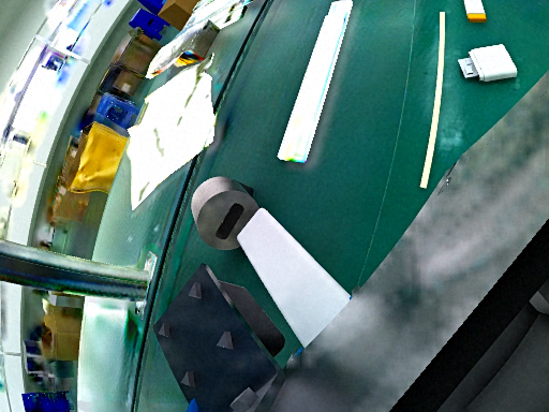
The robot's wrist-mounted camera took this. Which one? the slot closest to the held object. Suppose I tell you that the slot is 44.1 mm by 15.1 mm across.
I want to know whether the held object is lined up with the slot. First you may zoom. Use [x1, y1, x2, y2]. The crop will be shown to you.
[160, 130, 370, 340]
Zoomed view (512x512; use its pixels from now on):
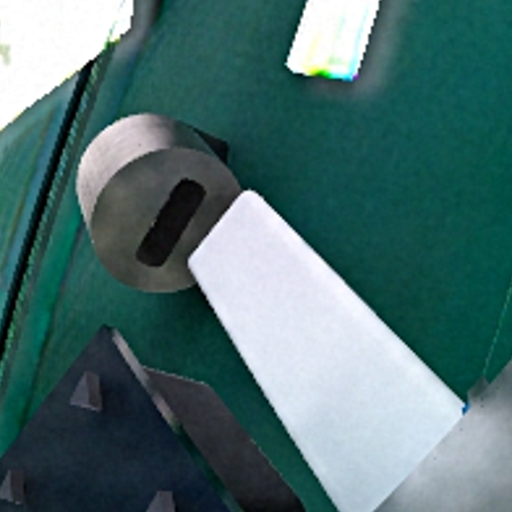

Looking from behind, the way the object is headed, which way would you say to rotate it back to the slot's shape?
Counterclockwise.

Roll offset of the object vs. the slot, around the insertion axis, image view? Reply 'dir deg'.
cw 8

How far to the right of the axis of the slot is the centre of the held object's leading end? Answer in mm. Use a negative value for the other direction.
17

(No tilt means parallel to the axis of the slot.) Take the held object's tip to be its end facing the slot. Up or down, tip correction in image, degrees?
Up 2°

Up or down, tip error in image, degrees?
Down 2°

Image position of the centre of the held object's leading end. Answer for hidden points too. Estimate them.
(225, 233)

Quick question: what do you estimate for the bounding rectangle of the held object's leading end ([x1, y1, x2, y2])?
[183, 186, 267, 278]

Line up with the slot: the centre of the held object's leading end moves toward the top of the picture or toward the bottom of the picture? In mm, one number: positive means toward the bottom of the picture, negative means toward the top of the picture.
5

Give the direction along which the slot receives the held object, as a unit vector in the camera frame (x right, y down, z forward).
[-0.39, -0.38, 0.84]

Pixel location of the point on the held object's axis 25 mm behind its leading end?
(246, 260)

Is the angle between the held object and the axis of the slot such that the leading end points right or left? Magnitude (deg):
0 degrees

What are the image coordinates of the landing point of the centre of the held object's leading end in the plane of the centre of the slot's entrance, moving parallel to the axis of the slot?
(206, 206)

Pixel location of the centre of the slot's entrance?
(170, 224)
